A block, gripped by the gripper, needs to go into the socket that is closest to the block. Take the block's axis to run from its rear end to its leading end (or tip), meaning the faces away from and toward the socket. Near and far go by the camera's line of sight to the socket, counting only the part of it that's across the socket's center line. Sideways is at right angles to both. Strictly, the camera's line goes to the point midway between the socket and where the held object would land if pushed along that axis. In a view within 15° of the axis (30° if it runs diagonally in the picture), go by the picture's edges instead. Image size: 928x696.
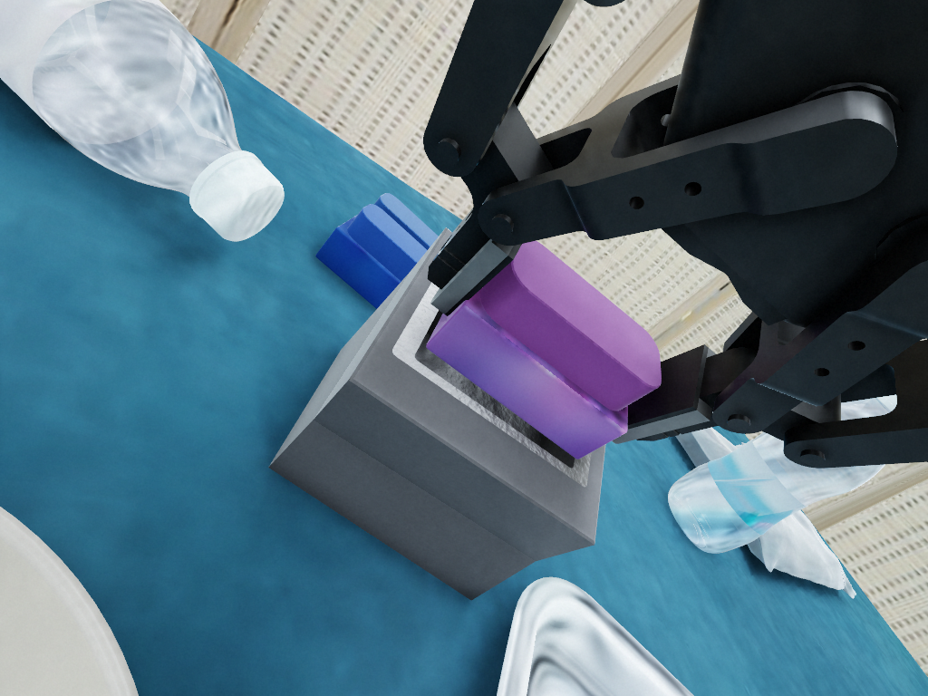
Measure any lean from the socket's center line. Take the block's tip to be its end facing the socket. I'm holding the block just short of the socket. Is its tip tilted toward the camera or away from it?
Toward the camera.

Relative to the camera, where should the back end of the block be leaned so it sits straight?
Toward the camera

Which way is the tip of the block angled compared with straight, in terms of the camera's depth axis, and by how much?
Toward the camera, 4°

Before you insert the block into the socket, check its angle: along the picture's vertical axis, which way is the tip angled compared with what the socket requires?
Down

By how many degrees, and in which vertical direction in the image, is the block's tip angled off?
2° down
